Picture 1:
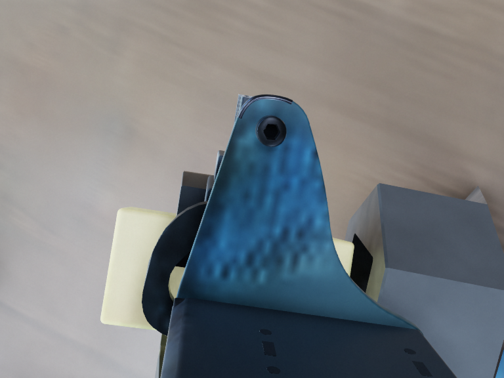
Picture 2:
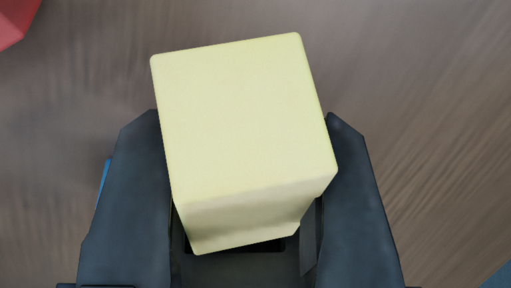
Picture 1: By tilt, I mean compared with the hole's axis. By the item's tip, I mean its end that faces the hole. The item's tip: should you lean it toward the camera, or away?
toward
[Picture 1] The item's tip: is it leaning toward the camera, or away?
away
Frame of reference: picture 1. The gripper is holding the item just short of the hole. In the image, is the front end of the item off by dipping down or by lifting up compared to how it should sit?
up
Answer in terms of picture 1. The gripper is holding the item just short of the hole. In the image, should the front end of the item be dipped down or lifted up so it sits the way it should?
down
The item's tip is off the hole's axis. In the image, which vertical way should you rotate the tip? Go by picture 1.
Down
